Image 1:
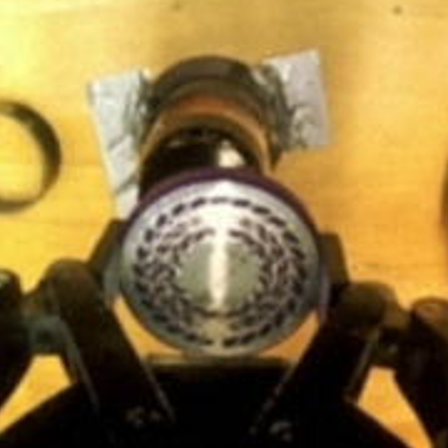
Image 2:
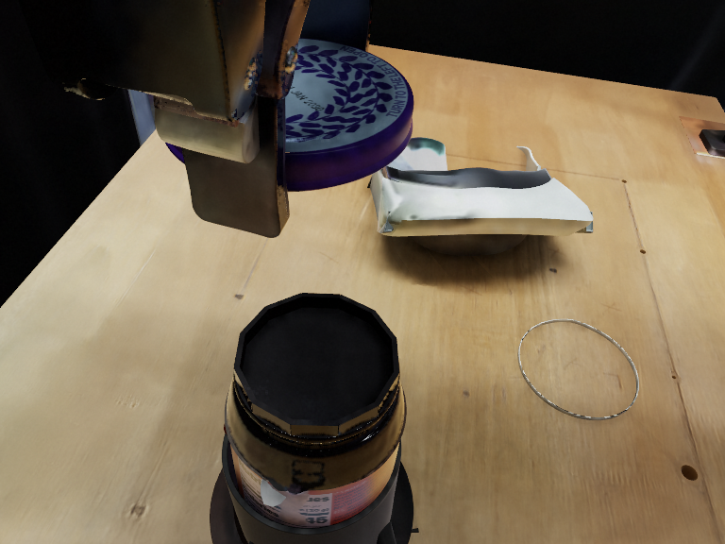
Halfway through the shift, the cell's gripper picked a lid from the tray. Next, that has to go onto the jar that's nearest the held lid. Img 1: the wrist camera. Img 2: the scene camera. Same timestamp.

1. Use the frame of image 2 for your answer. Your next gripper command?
Shift the lid 0.88 cm right and 1.49 cm towards the camera. Then push it straight on.
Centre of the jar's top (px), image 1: (199, 200)
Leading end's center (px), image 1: (220, 263)
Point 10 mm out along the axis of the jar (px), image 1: (197, 209)
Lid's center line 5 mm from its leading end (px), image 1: (219, 270)
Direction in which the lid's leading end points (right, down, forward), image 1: [-0.01, -0.28, 0.96]
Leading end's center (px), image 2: (290, 119)
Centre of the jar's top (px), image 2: (318, 352)
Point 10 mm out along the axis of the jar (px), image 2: (318, 334)
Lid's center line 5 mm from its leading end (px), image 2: (289, 102)
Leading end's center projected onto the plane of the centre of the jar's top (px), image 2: (294, 320)
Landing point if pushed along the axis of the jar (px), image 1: (224, 176)

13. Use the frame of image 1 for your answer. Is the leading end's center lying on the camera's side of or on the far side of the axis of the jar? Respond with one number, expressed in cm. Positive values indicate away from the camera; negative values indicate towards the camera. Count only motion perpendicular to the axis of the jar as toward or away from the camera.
-1.36
